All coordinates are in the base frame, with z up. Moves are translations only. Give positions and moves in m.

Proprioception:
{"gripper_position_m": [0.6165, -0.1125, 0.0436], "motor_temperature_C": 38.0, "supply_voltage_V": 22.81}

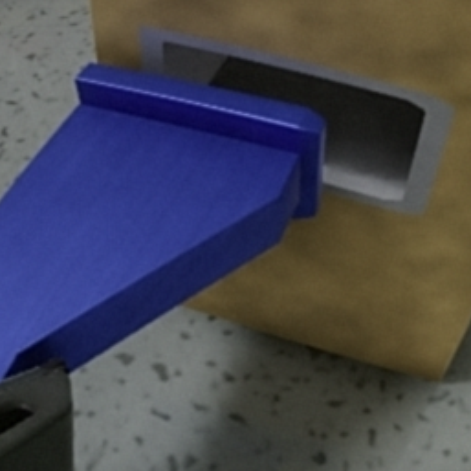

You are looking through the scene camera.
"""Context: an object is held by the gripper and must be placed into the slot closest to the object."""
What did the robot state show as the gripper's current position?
[0.6165, -0.1125, 0.0436]
